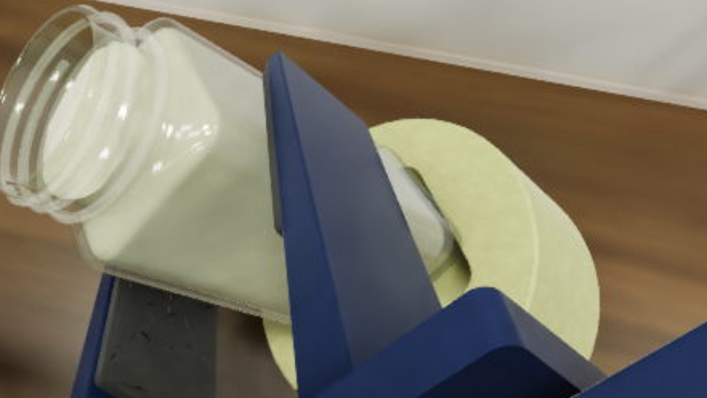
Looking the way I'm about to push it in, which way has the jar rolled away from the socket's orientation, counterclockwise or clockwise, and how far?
Counterclockwise, 8.3°.

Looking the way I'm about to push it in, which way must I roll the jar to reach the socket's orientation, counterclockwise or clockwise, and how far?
Clockwise, 8.3°.

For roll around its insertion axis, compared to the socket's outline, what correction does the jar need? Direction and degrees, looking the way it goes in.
Clockwise 8.3°

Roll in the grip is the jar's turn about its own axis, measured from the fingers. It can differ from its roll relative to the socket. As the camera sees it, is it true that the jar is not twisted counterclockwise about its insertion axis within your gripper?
No

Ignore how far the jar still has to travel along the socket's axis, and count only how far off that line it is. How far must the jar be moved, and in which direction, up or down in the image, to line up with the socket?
2.5 mm down

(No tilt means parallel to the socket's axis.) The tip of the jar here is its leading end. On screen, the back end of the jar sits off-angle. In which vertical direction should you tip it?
Up

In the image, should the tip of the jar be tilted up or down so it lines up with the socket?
down

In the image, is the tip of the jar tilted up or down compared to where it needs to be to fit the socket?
up
